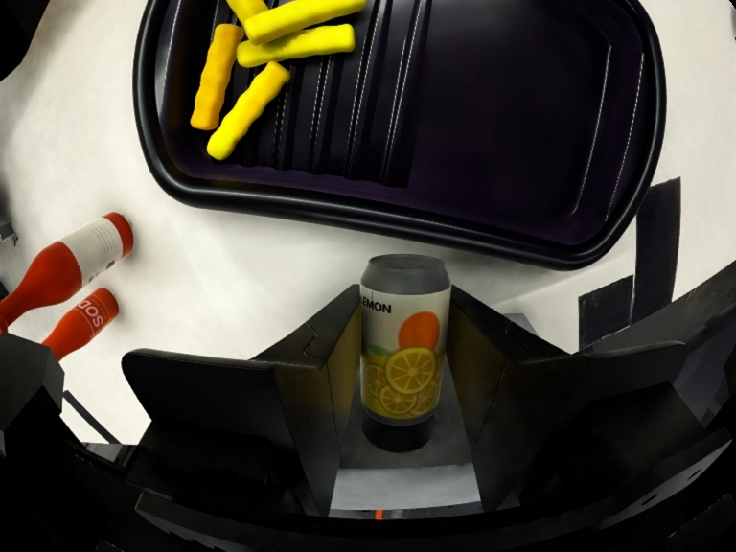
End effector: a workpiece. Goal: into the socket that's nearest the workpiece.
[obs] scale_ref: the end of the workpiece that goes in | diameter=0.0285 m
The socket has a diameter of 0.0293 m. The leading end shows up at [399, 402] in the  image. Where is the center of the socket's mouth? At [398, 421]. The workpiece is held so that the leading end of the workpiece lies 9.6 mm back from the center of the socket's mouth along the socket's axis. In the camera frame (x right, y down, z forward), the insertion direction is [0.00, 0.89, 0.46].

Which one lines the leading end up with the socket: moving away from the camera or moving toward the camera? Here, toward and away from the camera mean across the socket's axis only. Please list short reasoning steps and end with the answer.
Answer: Leading end at [399, 402], socket at [398, 421]
Gap along the axis ≈ 9.6 mm
Pushed straight in, it lands at [397, 417]
Its miss has a component of 3.6 px away from the camera
Scale that way ≈ 2.01 px/mm
Offset = 3.6 / 2.01 = 1.8 mm
=> toward
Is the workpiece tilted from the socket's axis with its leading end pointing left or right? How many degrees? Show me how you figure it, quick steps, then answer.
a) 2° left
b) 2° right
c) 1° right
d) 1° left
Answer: Leading end at [399, 402]
50 mm back along its center line: [405, 269]
If it were straight, that would be at [411, 282]
The difference has a component of 6.7 px left
At about 3.43 px/mm, that's 6.7 / 3.43 = 2.0 mm
Its rear end leans asin(2.0 / 50) = 2° that way, so its leading end points right
=> b
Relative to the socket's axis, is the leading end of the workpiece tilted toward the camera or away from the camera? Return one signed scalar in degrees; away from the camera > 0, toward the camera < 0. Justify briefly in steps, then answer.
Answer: If it were straight, the workpiece would be seen about 40° from end-on
It's seen about 52° from end-on
Its rear end leans 52 - 40 = 12° away from the camera, so its leading end points toward the camera
=> -12
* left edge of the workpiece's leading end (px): [361, 398]
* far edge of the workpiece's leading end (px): [402, 381]
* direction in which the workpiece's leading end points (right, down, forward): [0.00, 0.97, 0.25]
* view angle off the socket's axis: 37°
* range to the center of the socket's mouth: 12.5 cm
